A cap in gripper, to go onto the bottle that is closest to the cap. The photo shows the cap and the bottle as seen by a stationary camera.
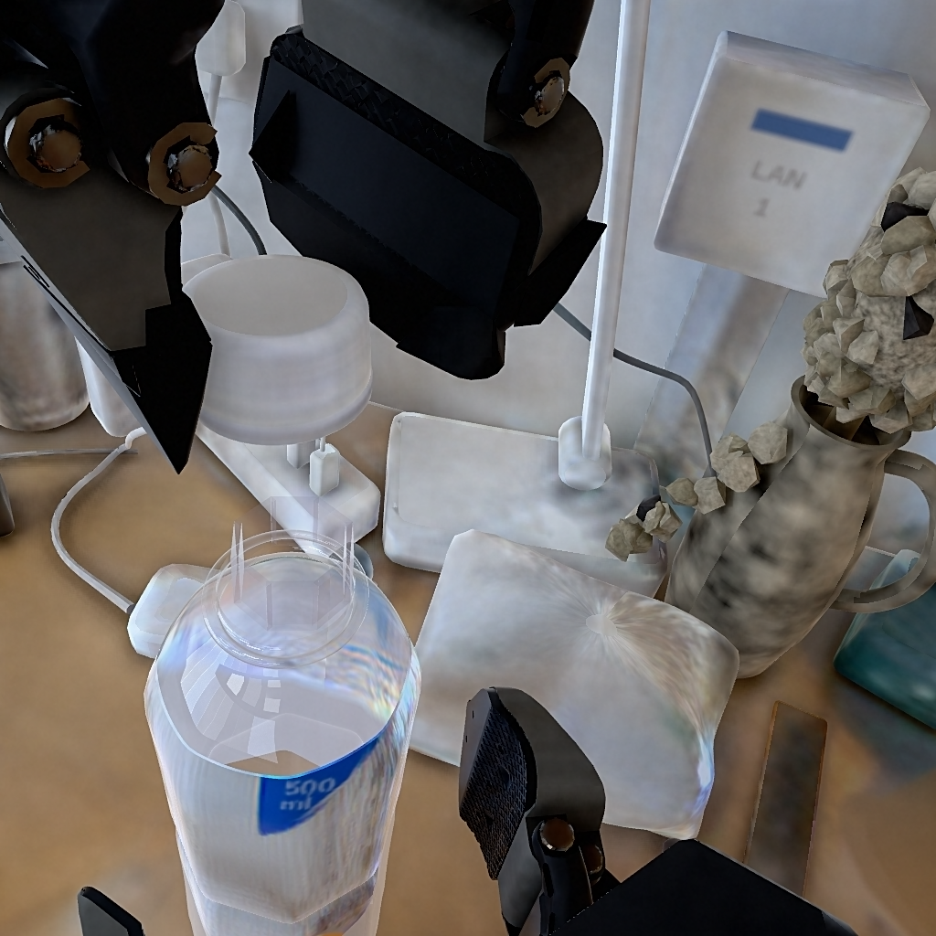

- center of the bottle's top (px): x=293, y=539
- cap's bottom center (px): x=281, y=388
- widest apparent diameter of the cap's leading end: 186 px
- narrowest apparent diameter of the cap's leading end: 108 px
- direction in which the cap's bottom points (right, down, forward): [-0.07, 0.75, 0.66]
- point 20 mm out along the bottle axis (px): x=294, y=464
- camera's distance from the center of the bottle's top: 16.4 cm
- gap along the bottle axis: 35.3 mm
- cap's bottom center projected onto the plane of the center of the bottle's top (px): x=282, y=530
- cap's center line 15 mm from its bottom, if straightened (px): x=280, y=311
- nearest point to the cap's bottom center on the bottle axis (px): x=294, y=397
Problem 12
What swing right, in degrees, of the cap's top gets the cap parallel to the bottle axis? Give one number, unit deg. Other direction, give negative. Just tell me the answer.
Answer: 4
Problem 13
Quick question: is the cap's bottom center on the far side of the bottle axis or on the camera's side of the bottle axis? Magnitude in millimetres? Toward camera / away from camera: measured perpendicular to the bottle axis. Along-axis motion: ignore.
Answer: far side, 2.3 mm
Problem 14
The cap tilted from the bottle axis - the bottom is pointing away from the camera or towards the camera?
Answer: towards
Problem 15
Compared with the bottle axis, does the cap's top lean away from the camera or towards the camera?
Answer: away
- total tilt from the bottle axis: 5°
